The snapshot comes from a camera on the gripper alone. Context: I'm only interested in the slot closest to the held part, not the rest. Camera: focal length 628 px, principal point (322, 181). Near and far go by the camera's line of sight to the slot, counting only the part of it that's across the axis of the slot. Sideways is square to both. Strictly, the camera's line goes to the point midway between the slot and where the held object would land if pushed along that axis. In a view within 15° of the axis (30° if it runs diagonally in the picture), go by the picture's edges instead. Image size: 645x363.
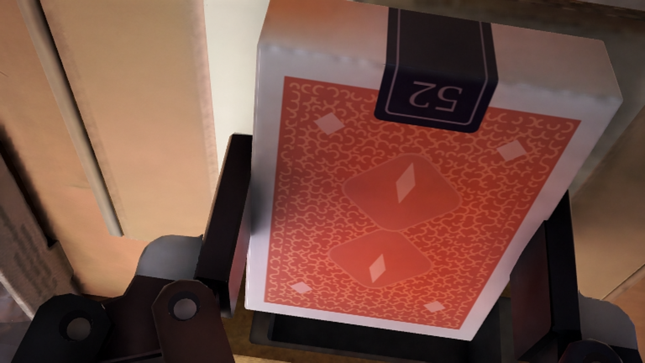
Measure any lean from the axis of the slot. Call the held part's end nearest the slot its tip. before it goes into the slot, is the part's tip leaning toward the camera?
yes

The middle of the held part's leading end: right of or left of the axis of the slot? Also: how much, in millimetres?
left, 9.6 mm

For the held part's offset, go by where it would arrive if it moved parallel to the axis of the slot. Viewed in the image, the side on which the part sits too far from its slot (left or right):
Left
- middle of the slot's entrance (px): (386, 319)
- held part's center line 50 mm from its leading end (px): (393, 188)
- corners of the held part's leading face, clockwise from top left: (255, 256), (468, 288), (472, 343), (244, 309)
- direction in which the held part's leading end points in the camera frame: [-0.11, 0.66, 0.74]
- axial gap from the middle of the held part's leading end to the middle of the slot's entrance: 9.4 mm
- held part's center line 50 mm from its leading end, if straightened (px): (389, 211)
